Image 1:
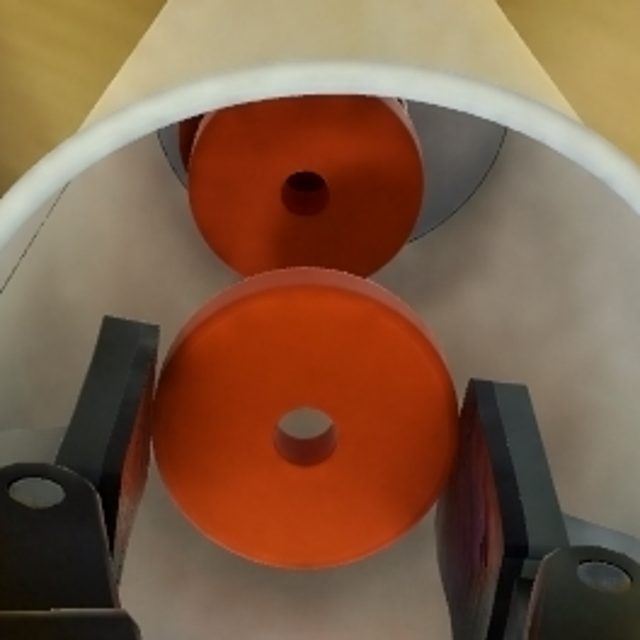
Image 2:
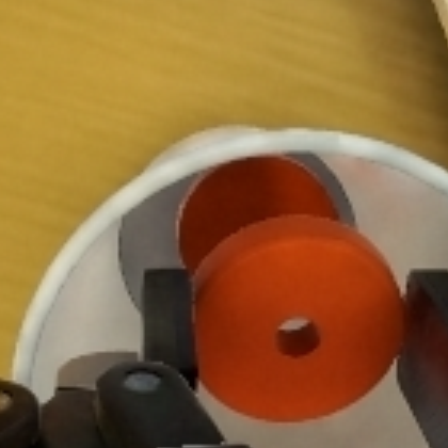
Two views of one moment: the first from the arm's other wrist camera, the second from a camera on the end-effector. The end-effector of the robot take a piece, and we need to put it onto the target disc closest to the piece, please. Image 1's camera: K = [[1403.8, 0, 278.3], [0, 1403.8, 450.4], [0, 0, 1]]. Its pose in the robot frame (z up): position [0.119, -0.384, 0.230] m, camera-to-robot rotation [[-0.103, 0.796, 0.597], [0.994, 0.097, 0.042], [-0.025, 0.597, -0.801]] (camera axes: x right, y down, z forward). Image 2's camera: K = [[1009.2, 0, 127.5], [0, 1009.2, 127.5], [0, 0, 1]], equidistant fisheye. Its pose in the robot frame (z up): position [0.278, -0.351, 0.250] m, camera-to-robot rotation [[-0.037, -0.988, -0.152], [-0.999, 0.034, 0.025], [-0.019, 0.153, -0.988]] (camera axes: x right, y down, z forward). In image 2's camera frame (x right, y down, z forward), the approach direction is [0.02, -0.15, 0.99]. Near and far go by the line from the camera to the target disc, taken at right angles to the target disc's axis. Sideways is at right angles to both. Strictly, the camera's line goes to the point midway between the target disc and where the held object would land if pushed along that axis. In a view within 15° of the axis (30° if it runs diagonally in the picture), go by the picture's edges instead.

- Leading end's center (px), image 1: x=304, y=406
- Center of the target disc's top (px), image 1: x=305, y=195
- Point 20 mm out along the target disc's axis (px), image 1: x=304, y=257
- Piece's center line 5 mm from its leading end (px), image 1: x=305, y=421
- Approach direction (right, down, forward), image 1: [0.02, -0.60, 0.80]
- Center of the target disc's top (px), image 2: x=260, y=238
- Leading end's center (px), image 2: x=290, y=307
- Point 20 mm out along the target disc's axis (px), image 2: x=270, y=262
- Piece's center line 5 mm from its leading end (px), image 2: x=294, y=323
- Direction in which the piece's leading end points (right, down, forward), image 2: [0.01, -0.36, 0.93]
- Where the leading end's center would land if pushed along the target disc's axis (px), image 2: x=257, y=229
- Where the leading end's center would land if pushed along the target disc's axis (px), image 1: x=307, y=207
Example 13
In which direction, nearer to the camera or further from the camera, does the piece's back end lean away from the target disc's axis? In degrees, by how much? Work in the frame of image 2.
Further, 11°
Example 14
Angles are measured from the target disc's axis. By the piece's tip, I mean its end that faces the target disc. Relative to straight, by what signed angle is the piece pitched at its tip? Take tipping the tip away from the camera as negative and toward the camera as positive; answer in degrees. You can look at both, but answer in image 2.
+11°
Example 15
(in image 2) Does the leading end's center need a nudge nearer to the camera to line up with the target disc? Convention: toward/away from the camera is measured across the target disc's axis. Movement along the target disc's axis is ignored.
No
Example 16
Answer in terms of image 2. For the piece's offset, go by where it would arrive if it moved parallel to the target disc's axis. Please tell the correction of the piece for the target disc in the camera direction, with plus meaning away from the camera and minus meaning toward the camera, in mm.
+2.1 mm
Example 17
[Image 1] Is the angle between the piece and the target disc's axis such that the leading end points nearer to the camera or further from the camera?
Further
